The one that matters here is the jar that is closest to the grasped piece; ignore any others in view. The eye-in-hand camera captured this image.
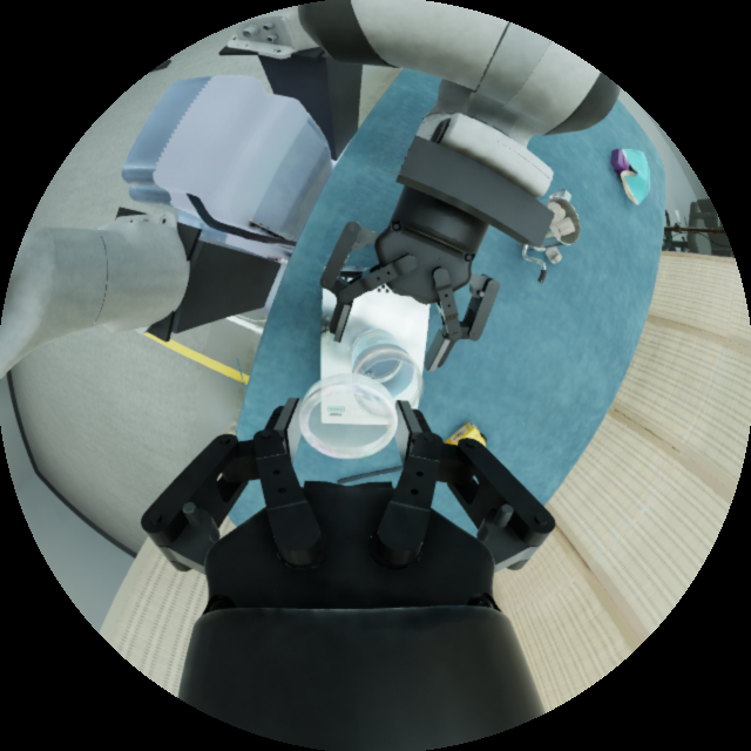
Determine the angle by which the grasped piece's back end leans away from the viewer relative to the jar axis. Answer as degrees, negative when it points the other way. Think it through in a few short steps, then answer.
Leading end at (348, 414)
10 mm back along its center line: (347, 425)
If it were straight, that would be at (348, 422)
The difference has a component of 2.8 px away from the viewer
At about 1.57 px/mm, that's 2.8 / 1.57 = 1.8 mm
Its back end leans asin(1.8 / 10) = 10° that way, so its leading end points toward the viewer
Final answer: +10
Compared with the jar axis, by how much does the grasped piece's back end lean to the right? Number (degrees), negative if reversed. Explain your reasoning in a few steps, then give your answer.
Leading end at (348, 414)
10 mm back along its center line: (347, 425)
If it were straight, that would be at (348, 422)
The difference has a component of 0.8 px to the left
At about 1.79 px/mm, that's 0.8 / 1.79 = 0.4 mm
Its back end leans asin(0.4 / 10) = 2° that way, so its leading end points to the right
Final answer: -2
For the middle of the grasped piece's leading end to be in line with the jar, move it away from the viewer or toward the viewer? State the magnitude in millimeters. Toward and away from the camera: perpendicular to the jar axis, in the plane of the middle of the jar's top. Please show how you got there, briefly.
Leading end at (348, 414), jar at (389, 391)
Gap along the axis ≈ 37.9 mm
Pushed straight on, it lands at (348, 390)
Its miss has a component of 8.2 px toward the viewer
Scale that way ≈ 1.27 px/mm
Offset = 8.2 / 1.27 = 6.5 mm
Final answer: Away, 6.5 mm
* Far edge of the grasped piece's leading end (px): (356, 447)
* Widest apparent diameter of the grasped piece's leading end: 94 px
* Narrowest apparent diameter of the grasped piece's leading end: 74 px
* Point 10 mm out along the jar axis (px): (392, 396)
